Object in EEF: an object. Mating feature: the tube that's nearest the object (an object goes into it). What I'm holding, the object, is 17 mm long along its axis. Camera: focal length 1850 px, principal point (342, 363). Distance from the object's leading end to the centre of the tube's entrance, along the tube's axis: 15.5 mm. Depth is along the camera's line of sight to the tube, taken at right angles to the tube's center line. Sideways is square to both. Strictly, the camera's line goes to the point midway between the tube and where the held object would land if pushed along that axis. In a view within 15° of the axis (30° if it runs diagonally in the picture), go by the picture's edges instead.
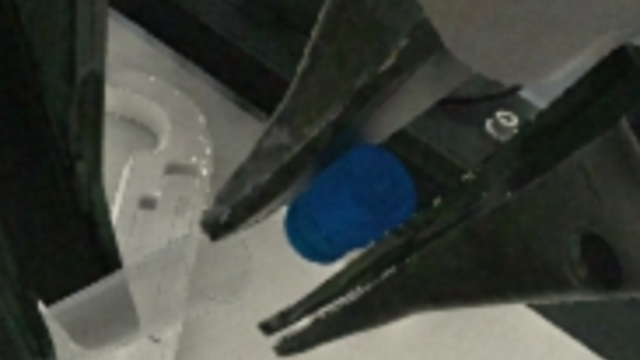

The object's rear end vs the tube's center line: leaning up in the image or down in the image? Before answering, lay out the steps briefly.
Leading end at (310, 233)
10 mm back along its center line: (351, 205)
If it were straight, that would be at (350, 215)
The difference has a component of 8.4 px up in the image
At about 7.12 px/mm, that's 8.4 / 7.12 = 1.2 mm
Its rear end leans asin(1.2 / 10) = 7° that way, so its leading end points down in the image
Answer: up
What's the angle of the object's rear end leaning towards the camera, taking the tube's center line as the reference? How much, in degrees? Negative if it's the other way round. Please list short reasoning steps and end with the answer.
If it were straight, the object would be seen about 38° from end-on
It's seen about 44° from end-on
Its rear end leans 44 - 38 = 6° farther from the camera, so its leading end points closer to the camera
Answer: -6
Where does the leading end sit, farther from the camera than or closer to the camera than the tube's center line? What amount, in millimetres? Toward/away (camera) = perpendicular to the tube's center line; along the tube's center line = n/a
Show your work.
Leading end at (310, 233), tube at (220, 262)
Gap along the axis ≈ 15.5 mm
Pushed straight in, it lands at (252, 260)
Its miss has a component of 30.3 px farther from the camera
Scale that way ≈ 5.38 px/mm
Offset = 30.3 / 5.38 = 5.6 mm
Answer: farther, 5.6 mm
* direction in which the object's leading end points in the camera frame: [-0.59, 0.35, 0.73]
